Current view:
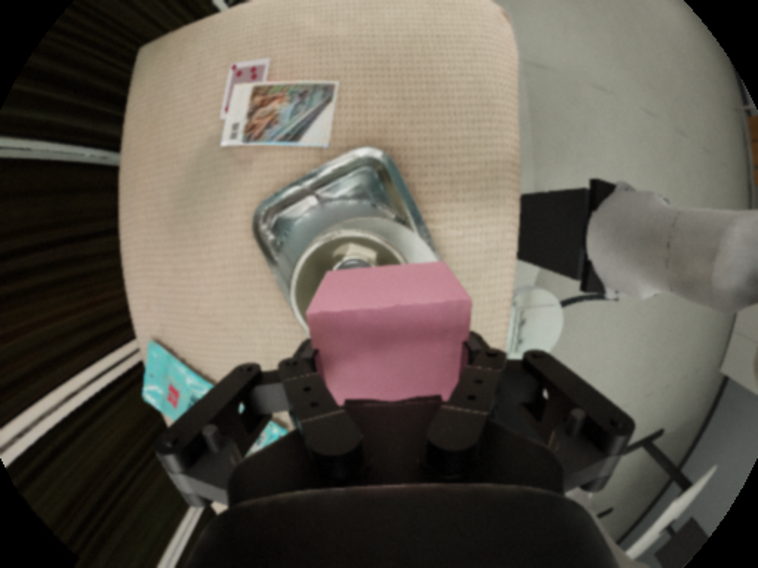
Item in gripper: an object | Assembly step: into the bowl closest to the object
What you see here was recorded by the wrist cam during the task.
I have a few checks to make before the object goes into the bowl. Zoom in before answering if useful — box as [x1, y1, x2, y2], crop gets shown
[230, 130, 570, 470]
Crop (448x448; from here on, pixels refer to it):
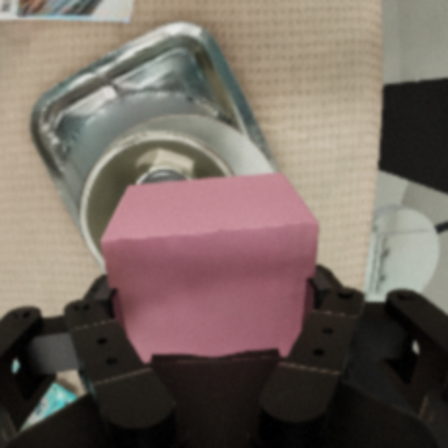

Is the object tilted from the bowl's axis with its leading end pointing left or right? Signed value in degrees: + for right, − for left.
0

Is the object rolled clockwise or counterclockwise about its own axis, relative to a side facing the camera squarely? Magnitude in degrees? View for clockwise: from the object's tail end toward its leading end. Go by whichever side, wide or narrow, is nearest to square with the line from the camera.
0°

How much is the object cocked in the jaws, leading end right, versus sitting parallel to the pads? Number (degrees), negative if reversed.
-1

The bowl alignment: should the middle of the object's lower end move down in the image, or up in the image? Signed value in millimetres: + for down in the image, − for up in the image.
+17

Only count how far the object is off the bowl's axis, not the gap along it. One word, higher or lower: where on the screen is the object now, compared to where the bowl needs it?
higher

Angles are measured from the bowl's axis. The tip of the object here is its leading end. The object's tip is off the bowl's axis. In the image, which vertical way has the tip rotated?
Up

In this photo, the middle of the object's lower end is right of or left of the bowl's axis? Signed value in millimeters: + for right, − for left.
+34
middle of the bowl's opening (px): x=160, y=216
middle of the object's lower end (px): x=209, y=247
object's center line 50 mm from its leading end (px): x=213, y=310
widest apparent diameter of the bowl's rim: 153 px
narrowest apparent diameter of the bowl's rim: 146 px
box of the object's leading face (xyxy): [125, 171, 283, 309]
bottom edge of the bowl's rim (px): x=162, y=286

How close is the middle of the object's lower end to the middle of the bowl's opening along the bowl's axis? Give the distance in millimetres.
Hard to tell from this far: about 93 to 124 mm. A closer look would help.
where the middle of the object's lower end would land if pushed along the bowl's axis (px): x=203, y=195
